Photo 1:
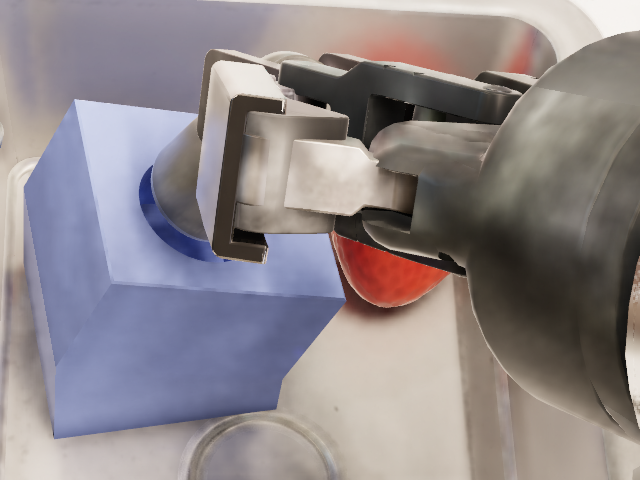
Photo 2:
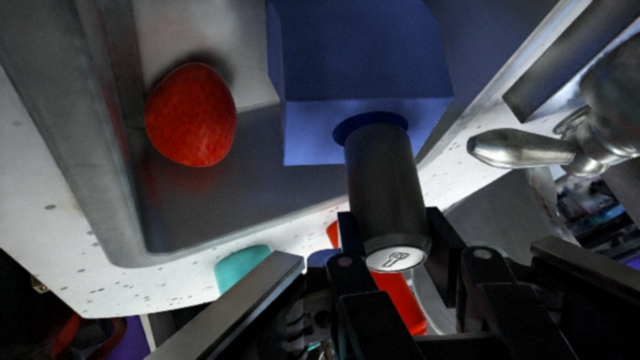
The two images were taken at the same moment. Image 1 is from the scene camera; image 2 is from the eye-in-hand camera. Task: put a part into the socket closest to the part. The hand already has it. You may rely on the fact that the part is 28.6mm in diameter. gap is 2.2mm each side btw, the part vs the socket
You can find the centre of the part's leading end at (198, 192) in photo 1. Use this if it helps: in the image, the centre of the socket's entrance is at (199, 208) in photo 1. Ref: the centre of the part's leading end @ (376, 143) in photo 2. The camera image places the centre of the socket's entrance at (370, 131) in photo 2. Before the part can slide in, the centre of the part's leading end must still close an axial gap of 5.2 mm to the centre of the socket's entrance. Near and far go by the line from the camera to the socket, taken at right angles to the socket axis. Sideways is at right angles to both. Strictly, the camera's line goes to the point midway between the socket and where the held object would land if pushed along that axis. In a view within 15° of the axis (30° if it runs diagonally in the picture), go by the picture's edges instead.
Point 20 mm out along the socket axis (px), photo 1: (231, 162)
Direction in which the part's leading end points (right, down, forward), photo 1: [-0.52, 0.39, 0.77]
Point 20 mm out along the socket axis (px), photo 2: (376, 174)
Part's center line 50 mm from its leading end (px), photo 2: (393, 249)
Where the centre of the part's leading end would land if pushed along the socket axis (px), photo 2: (374, 132)
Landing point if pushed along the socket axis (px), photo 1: (190, 204)
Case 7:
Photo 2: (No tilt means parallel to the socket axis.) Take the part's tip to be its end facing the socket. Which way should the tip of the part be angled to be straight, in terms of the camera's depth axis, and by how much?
Toward the camera, 12°
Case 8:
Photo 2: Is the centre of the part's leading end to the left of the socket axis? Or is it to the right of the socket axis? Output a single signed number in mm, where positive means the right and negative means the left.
1.9
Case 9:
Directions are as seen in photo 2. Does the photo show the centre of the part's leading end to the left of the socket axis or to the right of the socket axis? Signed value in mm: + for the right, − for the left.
1.9
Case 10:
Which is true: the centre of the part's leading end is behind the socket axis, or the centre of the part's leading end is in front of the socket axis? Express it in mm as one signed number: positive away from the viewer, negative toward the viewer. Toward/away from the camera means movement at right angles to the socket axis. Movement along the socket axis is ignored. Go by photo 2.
1.7
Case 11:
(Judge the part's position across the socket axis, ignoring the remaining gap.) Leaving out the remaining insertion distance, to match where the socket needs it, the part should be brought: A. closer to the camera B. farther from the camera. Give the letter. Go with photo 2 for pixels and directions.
A
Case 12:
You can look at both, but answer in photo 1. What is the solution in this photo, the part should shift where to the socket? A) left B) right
B
